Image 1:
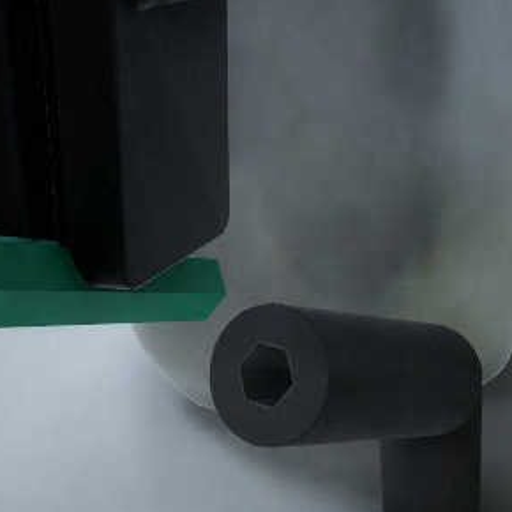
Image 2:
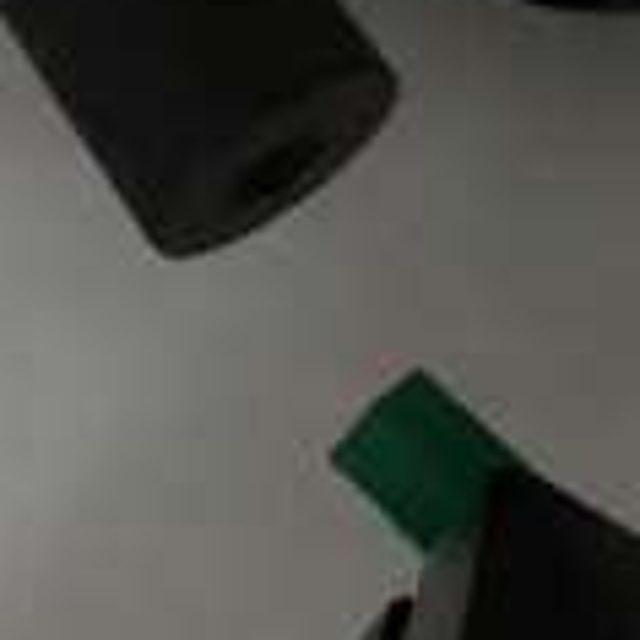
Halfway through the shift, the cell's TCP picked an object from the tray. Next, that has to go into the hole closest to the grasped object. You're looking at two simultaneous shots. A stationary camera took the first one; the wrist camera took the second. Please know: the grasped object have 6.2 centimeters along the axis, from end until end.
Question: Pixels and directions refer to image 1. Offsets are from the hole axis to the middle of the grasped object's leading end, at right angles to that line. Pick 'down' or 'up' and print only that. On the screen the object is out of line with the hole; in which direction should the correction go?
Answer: down
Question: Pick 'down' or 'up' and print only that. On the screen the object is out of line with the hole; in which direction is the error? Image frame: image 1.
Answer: up
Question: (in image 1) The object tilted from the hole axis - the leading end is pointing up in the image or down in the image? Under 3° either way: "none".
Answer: Up
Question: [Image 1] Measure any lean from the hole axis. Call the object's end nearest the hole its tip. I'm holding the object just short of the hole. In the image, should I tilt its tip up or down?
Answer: Down
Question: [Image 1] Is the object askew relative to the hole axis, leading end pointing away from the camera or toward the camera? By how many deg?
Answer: 10° away
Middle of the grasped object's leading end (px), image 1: (198, 286)
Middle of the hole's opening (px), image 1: (265, 375)
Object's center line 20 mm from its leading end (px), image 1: (101, 283)
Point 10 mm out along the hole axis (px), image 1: (220, 374)
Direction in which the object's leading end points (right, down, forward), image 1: [0.55, -0.06, 0.83]
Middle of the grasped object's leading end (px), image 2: (373, 417)
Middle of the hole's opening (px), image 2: (280, 169)
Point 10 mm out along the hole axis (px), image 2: (367, 289)
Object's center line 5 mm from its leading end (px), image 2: (437, 477)
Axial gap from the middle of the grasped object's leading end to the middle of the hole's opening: 18.1 mm
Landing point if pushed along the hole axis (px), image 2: (196, 169)
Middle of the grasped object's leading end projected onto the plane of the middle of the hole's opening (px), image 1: (283, 298)
